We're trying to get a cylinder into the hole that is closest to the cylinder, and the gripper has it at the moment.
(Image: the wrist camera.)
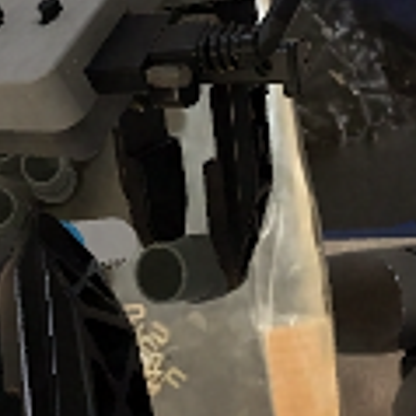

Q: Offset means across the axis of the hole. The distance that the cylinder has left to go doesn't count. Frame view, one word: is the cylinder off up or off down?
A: up
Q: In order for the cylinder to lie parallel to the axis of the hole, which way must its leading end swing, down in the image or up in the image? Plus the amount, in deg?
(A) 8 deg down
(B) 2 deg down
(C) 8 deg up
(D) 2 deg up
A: B
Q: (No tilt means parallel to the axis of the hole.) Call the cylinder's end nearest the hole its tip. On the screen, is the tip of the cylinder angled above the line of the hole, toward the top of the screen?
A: Yes
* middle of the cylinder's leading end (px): (123, 240)
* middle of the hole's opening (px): (158, 274)
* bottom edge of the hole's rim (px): (162, 301)
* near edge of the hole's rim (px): (182, 271)
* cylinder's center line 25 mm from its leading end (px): (75, 247)
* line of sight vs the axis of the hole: 33 deg
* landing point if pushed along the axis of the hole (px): (155, 237)
